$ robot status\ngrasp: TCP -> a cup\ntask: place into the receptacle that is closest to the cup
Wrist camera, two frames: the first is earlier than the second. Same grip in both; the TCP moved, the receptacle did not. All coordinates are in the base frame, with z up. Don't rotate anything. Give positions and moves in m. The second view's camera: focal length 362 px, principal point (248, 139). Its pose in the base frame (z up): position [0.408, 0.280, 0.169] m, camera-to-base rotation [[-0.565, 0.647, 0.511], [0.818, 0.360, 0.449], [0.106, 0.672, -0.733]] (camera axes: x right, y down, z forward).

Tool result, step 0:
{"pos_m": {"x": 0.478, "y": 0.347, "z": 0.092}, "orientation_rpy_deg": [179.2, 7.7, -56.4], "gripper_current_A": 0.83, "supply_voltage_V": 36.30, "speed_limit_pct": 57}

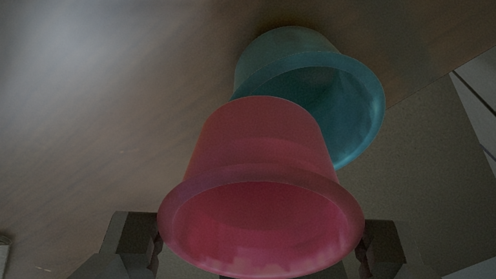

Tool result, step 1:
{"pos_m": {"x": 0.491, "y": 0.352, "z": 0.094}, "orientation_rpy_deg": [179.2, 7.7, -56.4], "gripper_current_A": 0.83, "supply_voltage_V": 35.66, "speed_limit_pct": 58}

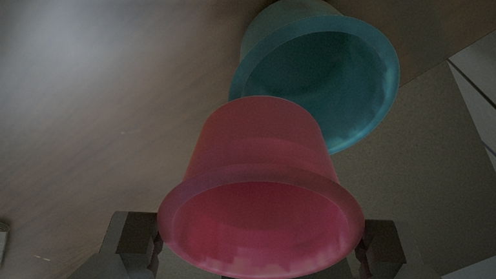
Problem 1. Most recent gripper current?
0.83 A
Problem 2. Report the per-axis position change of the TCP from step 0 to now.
{"x": 0.013, "y": 0.005, "z": 0.002}
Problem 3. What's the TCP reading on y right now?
0.352
